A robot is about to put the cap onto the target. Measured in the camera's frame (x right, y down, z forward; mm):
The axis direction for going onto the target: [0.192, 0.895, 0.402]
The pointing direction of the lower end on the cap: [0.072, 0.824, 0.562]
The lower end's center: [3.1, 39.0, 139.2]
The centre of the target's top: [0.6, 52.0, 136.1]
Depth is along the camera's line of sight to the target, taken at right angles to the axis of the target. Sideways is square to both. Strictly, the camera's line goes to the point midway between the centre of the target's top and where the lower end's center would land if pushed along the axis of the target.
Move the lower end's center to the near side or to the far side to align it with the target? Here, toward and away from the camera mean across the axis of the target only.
Near side

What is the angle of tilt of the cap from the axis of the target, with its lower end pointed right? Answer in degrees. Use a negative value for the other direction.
-5

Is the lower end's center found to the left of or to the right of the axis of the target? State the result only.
Right

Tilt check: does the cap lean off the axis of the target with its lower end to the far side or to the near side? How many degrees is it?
Far side, 11 degrees
